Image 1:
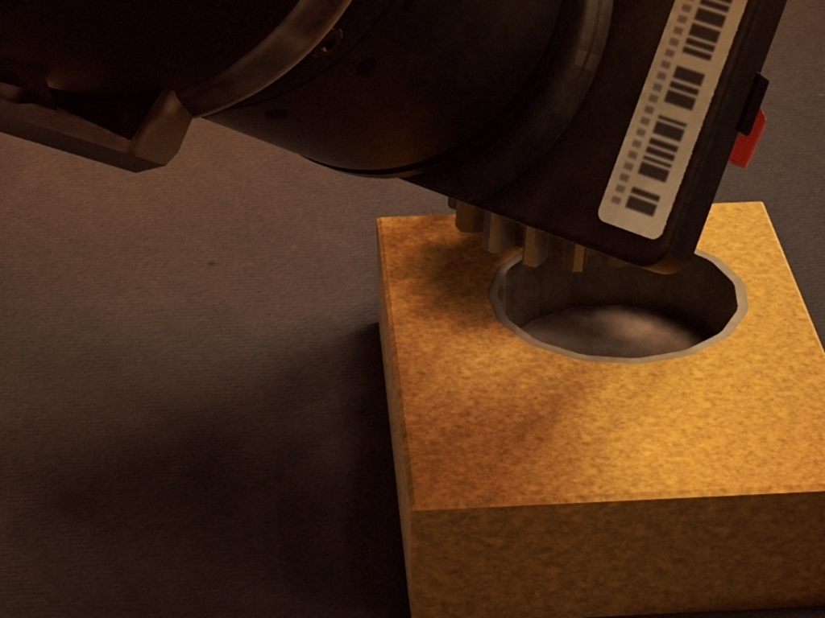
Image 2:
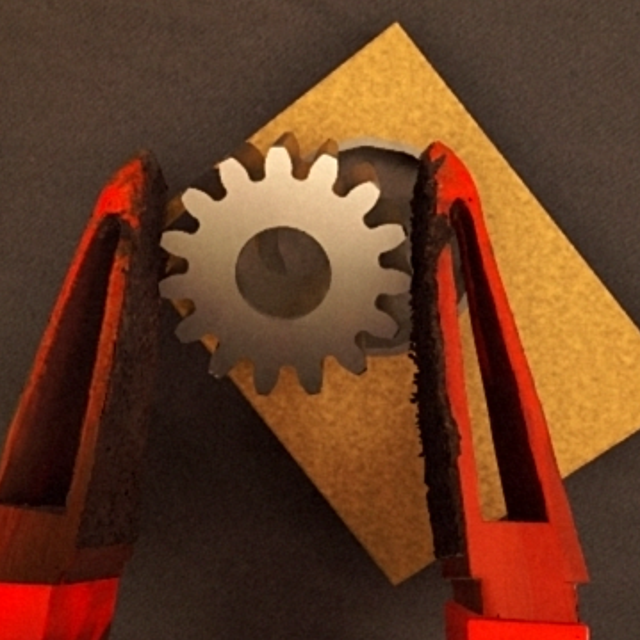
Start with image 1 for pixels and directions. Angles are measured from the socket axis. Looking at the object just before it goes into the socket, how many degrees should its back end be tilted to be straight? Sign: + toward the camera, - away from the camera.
-1.7°
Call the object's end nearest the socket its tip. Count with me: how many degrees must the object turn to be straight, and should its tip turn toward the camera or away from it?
1.7 degrees, toward the camera.
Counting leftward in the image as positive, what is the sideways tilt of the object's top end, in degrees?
-3.4°
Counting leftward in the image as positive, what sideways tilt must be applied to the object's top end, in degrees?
3.4°
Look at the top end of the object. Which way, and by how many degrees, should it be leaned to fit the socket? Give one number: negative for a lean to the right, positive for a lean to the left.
+3.4°
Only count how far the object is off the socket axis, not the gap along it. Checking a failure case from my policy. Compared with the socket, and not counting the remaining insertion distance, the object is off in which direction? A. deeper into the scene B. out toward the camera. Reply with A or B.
A
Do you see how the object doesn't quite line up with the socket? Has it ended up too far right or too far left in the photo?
It's ended up too far left.
